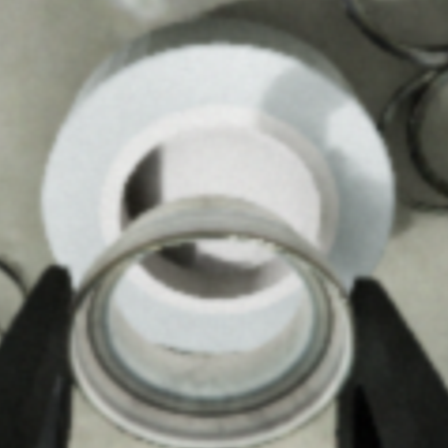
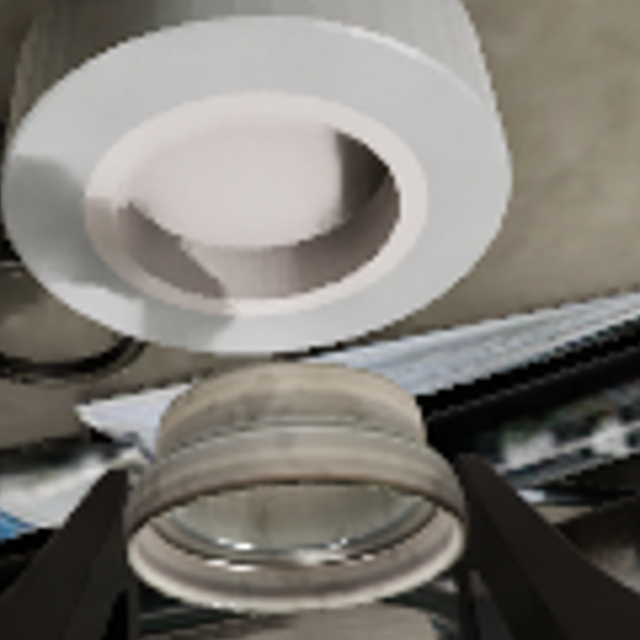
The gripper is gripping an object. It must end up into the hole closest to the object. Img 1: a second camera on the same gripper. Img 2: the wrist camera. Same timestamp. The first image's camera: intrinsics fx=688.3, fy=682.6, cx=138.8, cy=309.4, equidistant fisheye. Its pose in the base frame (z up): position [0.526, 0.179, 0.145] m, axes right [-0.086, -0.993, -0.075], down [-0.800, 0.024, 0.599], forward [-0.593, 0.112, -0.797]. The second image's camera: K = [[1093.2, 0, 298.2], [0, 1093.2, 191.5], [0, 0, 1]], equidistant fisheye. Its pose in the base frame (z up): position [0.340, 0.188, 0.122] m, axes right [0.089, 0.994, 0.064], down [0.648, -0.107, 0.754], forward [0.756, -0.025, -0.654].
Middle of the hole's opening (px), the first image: [219, 218]
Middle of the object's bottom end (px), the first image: [209, 286]
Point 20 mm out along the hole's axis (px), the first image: [222, 273]
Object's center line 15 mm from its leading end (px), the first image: [210, 346]
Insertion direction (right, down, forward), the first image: [0.08, -0.60, 0.80]
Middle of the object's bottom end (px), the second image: [289, 430]
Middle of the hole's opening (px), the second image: [256, 217]
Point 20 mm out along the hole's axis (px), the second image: [263, 335]
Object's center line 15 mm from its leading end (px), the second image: [295, 537]
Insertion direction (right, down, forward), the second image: [-0.06, -0.75, 0.65]
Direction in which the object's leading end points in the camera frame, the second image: [-0.05, -0.75, 0.66]
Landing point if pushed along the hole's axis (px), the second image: [276, 238]
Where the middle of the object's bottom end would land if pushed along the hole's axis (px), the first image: [207, 196]

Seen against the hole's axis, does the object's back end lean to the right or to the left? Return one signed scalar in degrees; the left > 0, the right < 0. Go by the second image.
1

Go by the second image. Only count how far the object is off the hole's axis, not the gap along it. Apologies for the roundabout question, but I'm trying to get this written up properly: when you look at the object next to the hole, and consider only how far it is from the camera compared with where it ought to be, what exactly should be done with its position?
Move it closer to the camera

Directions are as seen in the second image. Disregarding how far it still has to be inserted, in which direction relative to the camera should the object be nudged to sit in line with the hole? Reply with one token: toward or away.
toward

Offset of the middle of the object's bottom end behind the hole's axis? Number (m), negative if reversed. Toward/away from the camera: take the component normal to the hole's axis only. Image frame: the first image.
-0.005

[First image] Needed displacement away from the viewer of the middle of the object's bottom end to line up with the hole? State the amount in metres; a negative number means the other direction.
0.005
